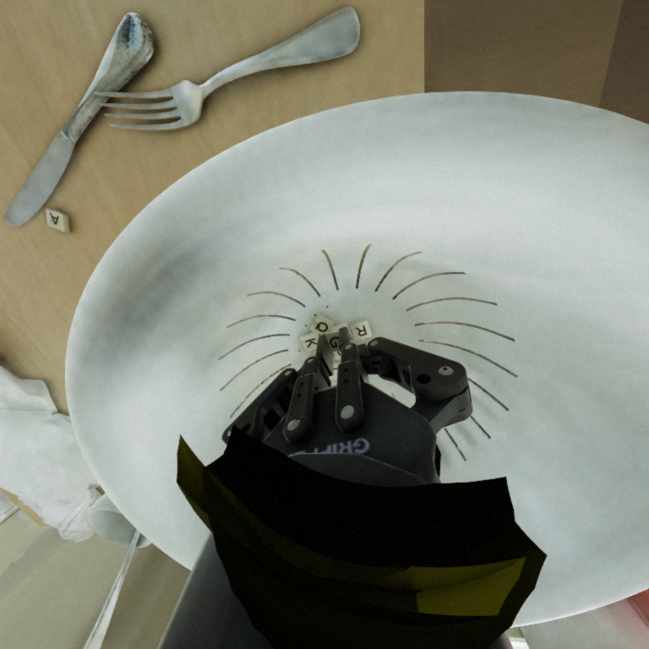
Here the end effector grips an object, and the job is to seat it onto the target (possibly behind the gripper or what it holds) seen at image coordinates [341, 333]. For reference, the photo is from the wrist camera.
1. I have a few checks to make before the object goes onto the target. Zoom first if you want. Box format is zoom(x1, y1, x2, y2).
zoom(280, 280, 380, 380)
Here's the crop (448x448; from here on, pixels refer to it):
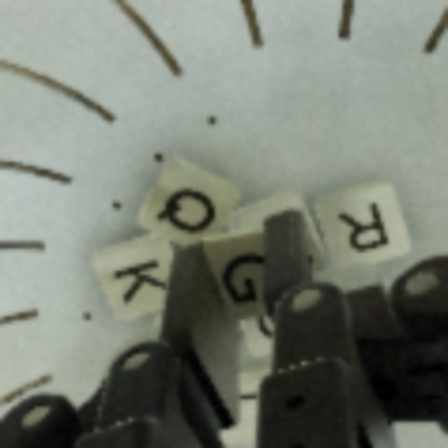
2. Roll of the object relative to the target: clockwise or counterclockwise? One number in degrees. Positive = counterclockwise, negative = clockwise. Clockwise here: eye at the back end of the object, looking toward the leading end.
-10
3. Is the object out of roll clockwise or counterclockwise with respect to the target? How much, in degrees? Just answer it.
clockwise, 10°
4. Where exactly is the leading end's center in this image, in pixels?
[252, 270]
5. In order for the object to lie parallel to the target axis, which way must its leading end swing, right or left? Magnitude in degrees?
Unclear from this view: probably between 25° left and 4° right. A closer look or another angle would help.
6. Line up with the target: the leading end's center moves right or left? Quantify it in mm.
right, 5.1 mm
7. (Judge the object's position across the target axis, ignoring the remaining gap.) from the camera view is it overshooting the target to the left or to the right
to the left
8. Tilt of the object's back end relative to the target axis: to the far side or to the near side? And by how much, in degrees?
Hard to tell from this view: probably between 24° to the near side and 6° to the far side. A closer look or another angle would help.
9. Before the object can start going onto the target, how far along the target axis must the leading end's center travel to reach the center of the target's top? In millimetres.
20.0 mm
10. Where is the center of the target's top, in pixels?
[275, 241]
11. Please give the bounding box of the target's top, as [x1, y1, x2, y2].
[223, 192, 327, 287]
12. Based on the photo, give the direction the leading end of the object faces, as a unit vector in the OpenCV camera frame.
[0.13, -0.22, 0.97]
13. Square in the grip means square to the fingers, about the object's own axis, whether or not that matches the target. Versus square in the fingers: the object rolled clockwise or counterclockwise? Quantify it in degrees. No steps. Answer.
clockwise, 10°
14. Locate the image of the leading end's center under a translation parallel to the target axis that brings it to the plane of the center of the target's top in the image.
[254, 235]
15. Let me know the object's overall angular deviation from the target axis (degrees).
8°
